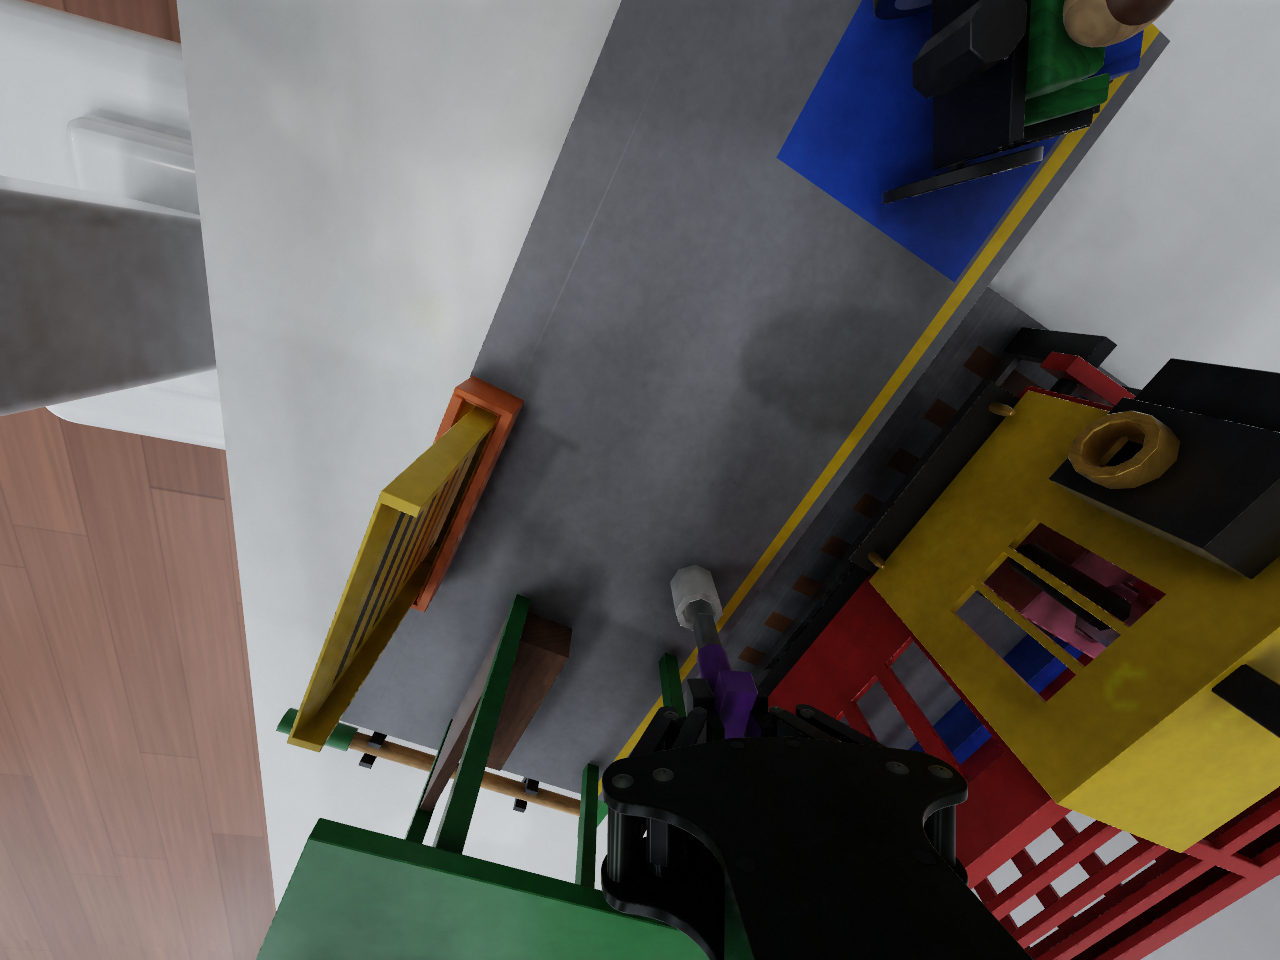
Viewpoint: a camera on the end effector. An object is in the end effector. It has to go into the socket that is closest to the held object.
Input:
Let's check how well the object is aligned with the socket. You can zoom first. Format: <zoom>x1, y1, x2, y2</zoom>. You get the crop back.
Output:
<zoom>640, 570, 750, 680</zoom>
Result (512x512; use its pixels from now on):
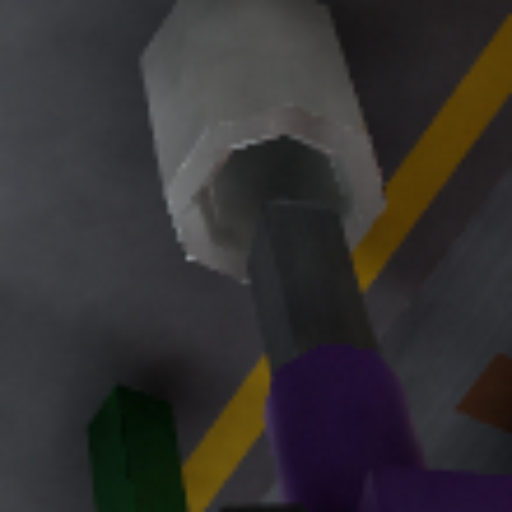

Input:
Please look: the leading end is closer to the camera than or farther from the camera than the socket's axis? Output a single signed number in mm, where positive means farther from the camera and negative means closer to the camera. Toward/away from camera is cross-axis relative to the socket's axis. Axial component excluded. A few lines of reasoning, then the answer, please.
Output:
Leading end at [287, 221], socket at [276, 199]
Gap along the axis ≈ 6.9 mm
Pushed straight in, it lands at [276, 178]
Its miss has a component of 20.5 px closer to the camera
Scale that way ≈ 7.77 px/mm
Offset = 20.5 / 7.77 = 2.6 mm
=> -2.6

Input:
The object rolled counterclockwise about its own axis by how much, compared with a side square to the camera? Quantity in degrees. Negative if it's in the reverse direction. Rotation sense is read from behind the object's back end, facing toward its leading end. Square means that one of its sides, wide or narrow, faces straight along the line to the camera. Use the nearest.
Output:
-23

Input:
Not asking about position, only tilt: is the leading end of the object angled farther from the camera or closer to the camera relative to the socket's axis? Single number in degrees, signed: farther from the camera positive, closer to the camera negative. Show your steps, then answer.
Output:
Leading end at [287, 221]
30 mm back along its center line: [344, 444]
If it were straight, that would be at [343, 442]
The difference has a component of 2.2 px farther from the camera
At about 8.62 px/mm, that's 2.2 / 8.62 = 0.3 mm
Its back end leans asin(0.3 / 30) = 1° that way, so its leading end points closer to the camera
=> -1

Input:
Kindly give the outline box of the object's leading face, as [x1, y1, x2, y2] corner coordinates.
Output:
[248, 191, 327, 251]

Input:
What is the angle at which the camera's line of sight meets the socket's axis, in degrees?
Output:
39

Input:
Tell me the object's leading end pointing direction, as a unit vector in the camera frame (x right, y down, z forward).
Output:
[-0.05, -0.39, 0.92]
